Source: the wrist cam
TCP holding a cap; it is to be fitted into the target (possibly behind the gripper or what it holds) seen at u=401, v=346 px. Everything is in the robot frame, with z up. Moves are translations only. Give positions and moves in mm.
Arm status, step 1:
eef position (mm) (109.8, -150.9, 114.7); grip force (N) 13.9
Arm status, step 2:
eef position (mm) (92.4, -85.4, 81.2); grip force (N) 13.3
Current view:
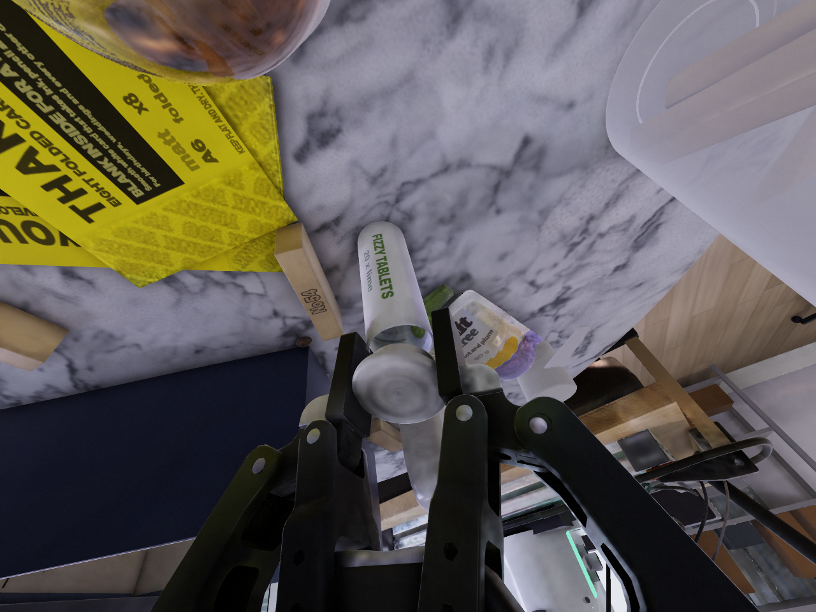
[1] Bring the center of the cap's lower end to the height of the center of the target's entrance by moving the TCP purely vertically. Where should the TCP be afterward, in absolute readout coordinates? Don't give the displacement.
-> (92.4, -85.4, 64.8)

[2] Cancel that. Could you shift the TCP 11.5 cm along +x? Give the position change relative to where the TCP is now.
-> (115.0, 0.0, 0.0)

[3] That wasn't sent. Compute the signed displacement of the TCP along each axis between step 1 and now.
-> (-17.4, 65.5, -33.5)

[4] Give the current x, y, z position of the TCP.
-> (92.4, -85.4, 81.2)
